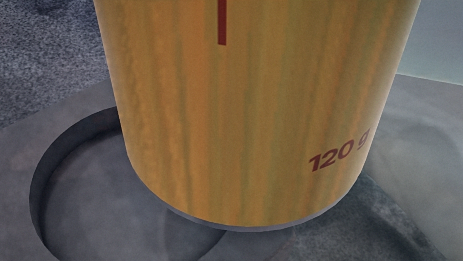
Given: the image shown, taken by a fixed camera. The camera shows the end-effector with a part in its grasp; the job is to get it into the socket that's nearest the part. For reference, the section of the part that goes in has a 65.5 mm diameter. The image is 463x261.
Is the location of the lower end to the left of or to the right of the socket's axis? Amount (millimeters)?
right, 32.4 mm
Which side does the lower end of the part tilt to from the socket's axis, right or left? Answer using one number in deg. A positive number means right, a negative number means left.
2
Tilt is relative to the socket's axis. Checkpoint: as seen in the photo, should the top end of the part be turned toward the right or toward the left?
right
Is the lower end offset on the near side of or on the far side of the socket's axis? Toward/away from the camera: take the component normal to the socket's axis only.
near side
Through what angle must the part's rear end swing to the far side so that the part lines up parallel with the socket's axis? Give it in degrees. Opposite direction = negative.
-5
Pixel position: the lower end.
(245, 129)
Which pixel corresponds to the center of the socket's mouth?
(137, 180)
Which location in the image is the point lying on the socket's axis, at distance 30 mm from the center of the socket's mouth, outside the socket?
(127, 121)
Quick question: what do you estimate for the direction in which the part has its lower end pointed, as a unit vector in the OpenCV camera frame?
[-0.01, 0.69, 0.72]
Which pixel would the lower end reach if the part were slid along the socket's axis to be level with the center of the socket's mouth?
(238, 184)
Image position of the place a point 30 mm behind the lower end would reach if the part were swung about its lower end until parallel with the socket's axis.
(257, 47)
